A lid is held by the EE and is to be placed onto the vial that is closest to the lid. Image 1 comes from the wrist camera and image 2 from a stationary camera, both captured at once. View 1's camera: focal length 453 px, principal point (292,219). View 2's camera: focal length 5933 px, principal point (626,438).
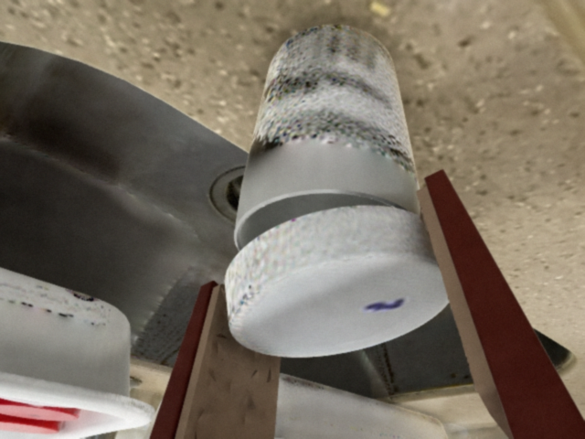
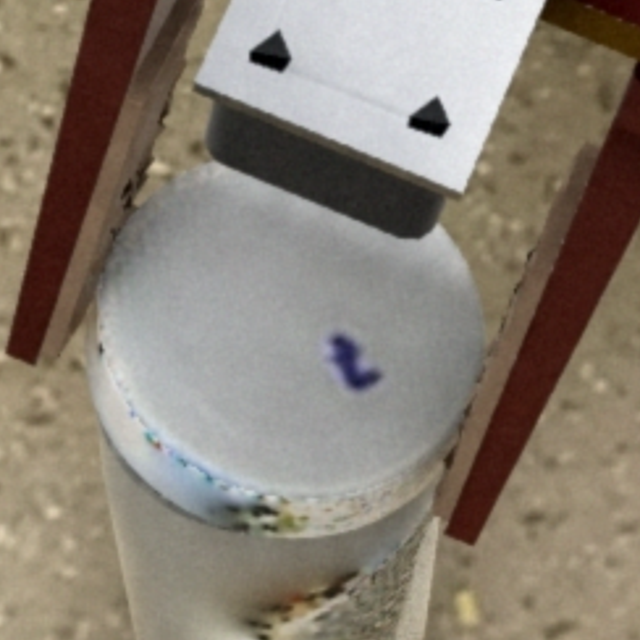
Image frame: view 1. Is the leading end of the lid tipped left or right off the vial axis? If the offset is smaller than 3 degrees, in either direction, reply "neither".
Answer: Left

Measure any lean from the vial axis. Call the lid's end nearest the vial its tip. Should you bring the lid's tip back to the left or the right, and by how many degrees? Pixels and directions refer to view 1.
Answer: The right, 12°

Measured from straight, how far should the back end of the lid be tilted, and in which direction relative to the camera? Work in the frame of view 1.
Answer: 2°, away from the camera

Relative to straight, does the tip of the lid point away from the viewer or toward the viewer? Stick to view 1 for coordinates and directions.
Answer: away

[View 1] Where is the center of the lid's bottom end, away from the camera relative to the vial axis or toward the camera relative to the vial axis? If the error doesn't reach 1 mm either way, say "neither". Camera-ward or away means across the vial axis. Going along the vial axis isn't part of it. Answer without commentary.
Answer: neither

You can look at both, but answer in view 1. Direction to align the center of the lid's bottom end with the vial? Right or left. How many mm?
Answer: Left, 1.1 mm

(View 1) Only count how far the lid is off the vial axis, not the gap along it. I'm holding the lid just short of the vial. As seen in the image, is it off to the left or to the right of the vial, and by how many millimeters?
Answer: To the right, 1.1 mm

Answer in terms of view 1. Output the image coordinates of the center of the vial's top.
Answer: (328,247)

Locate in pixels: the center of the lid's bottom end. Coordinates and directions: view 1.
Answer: (333,270)

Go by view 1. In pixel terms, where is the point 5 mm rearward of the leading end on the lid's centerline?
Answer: (338,293)

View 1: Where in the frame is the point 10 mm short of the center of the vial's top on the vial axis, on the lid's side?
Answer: (327,292)

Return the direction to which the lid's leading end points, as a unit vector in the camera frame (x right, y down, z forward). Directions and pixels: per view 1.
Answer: [-0.15, -0.80, 0.58]

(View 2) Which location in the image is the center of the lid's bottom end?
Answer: (279,362)

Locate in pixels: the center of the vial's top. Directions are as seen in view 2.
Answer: (272,385)

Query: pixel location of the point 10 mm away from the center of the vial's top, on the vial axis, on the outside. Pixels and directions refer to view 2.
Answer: (270,333)

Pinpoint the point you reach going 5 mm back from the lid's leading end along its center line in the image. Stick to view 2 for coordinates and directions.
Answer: (286,341)

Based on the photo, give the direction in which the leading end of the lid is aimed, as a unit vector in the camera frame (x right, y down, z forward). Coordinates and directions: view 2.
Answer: [-0.20, 0.43, 0.88]

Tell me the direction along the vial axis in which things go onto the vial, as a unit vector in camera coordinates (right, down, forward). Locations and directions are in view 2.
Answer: [-0.03, 0.56, 0.83]

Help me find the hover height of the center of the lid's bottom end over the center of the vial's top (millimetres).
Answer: 5.4 mm

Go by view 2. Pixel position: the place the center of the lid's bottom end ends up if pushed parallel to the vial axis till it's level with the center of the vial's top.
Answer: (280,390)

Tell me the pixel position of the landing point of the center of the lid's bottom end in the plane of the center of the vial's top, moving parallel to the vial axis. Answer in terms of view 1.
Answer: (333,246)

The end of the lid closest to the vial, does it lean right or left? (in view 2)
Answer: It leans left.

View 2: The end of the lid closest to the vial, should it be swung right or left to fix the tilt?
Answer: It should be swung right.
